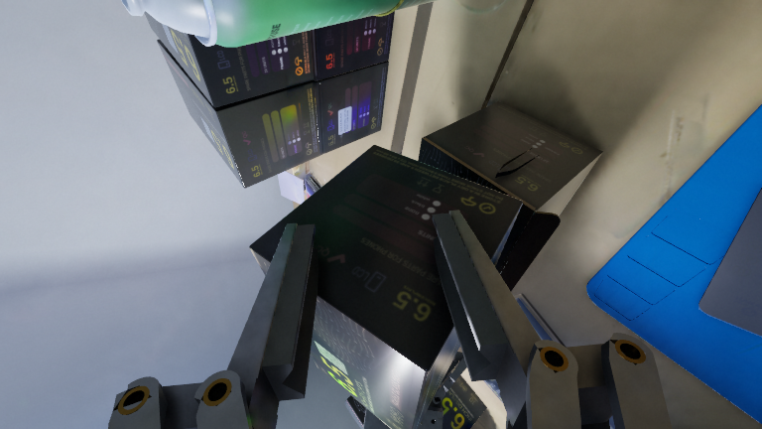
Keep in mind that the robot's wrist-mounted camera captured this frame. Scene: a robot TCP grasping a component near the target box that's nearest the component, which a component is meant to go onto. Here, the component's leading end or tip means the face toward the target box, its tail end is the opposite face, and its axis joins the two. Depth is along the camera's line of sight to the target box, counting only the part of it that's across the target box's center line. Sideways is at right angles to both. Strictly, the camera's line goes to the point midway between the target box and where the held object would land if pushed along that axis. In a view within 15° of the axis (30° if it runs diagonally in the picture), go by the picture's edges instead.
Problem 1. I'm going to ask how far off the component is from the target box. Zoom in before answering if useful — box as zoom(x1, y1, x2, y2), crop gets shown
zoom(240, 29, 640, 429)
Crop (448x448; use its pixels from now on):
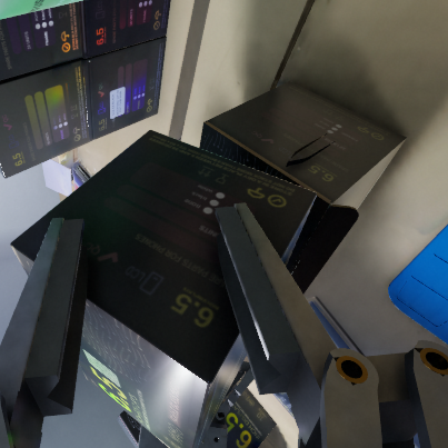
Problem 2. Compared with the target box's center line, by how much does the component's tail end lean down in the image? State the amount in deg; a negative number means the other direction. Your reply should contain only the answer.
15
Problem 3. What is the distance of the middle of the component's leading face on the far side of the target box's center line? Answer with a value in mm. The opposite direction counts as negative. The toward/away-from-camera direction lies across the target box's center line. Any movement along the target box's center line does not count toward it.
-15.6
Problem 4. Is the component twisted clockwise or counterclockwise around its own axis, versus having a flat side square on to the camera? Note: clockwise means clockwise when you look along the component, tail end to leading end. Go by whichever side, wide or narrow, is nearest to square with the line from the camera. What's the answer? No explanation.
Counterclockwise
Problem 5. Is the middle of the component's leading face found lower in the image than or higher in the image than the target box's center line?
Higher
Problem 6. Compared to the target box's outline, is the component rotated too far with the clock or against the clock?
against
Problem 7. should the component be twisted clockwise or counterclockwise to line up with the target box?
clockwise
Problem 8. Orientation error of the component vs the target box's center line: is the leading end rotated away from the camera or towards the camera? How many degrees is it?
Away, 4°
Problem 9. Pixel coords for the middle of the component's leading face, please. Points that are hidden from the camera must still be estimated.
x=210, y=255
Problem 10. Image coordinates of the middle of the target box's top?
x=231, y=245
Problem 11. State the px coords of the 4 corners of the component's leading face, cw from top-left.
x=150, y=128, x=318, y=192, x=252, y=343, x=158, y=286
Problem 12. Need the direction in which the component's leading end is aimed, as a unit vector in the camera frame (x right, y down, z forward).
[0.57, -0.61, 0.55]
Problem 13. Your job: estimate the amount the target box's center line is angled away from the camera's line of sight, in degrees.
56°
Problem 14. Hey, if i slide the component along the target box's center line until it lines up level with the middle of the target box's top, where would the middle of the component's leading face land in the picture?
x=238, y=235
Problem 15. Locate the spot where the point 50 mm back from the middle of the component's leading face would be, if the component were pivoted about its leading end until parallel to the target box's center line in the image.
x=155, y=296
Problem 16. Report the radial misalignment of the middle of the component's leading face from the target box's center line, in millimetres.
15.8 mm
